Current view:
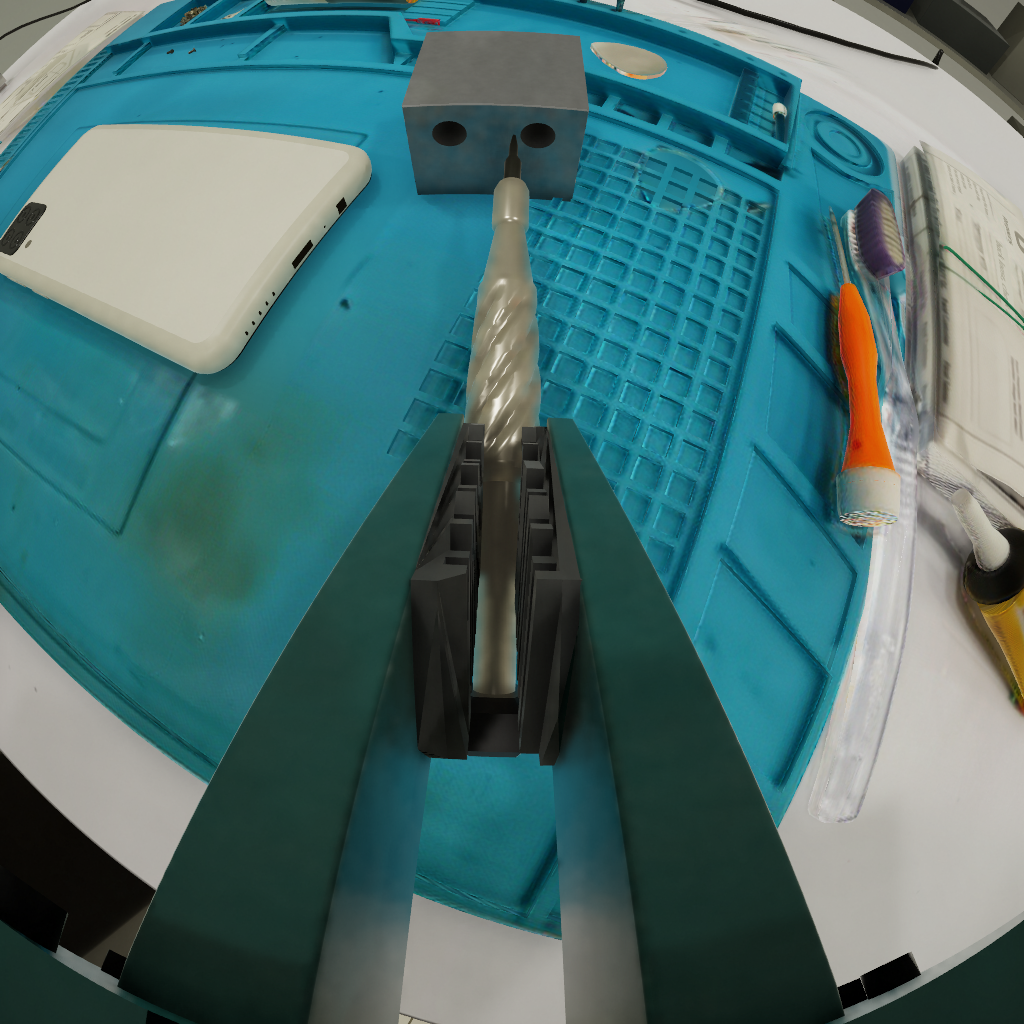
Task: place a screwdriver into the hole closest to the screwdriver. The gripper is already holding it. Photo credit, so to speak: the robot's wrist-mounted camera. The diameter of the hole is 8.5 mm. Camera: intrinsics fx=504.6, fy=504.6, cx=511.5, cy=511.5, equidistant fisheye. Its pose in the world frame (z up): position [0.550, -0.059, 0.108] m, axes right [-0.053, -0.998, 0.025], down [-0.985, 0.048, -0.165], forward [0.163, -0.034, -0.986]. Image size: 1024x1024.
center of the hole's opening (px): (537, 135)
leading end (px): (514, 135)
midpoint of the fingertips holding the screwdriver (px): (502, 489)
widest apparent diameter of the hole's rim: 35 px
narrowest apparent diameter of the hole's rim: 25 px
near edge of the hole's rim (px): (538, 123)
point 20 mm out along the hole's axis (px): (537, 188)
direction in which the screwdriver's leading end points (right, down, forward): [0.03, -0.99, 0.11]
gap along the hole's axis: 0.3 cm
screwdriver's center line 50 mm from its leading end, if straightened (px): (505, 300)
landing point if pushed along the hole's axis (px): (514, 128)
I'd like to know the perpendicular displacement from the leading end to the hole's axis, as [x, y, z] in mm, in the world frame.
[-0.5, -5.7, -2.0]
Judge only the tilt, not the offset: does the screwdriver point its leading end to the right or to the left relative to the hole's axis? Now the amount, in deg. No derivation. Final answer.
0 deg
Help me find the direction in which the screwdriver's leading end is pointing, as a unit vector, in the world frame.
[1.00, -0.08, 0.05]
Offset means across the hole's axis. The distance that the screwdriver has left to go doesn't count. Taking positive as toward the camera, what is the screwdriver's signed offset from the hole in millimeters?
+2 mm
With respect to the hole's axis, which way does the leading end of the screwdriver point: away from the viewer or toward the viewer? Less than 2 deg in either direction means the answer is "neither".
toward
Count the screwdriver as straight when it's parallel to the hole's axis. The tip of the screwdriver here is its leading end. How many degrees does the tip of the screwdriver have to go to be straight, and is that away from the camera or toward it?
3°, away from the camera
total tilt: 3 deg
